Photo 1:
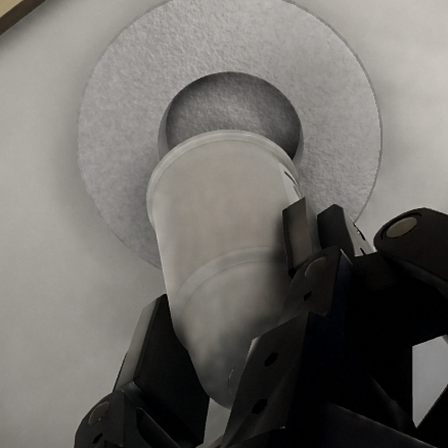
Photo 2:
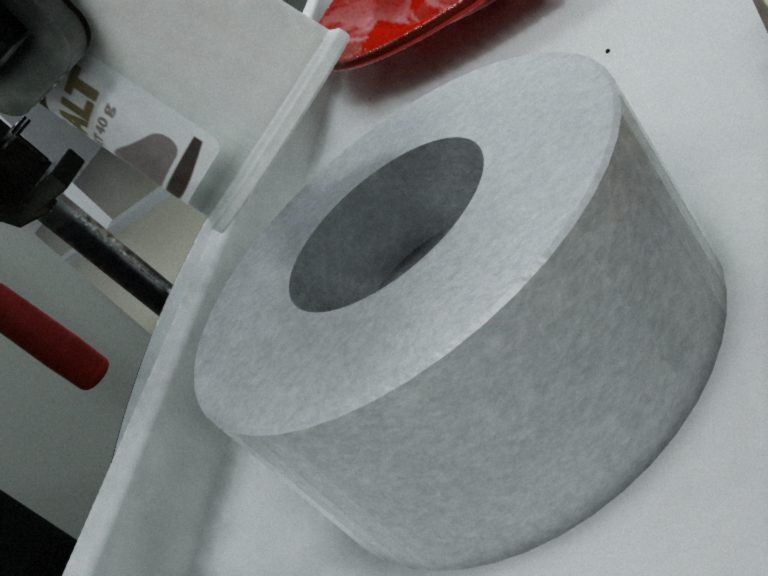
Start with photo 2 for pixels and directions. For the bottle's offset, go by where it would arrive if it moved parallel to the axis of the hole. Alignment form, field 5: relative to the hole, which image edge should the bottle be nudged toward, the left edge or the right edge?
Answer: Right edge

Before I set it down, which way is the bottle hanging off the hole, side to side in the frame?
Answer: Left

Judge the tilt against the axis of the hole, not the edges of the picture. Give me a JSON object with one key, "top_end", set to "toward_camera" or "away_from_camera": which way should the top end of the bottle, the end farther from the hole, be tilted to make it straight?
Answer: {"top_end": "toward_camera"}

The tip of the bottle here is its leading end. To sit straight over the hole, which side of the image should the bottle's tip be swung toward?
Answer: Left

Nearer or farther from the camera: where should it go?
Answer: nearer

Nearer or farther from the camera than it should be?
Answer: farther
